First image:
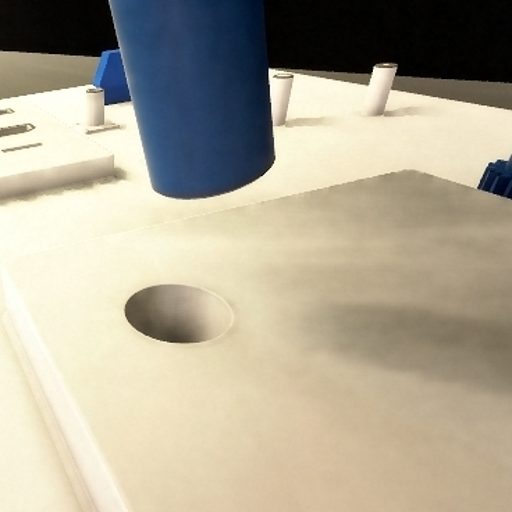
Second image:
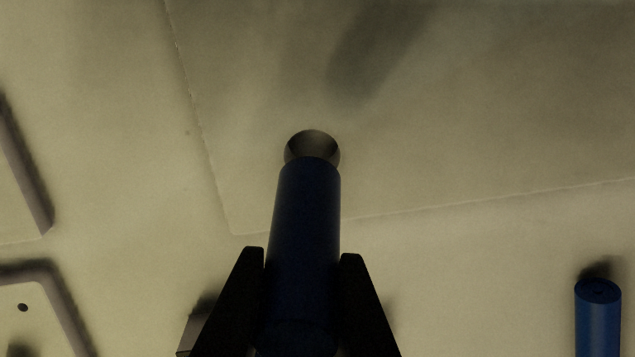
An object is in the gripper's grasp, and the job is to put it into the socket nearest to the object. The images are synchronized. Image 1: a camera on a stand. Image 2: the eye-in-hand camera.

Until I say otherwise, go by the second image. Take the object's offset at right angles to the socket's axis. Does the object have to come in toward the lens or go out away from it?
out
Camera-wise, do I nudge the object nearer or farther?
farther
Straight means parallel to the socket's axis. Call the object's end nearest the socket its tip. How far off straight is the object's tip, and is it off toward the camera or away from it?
14°, toward the camera
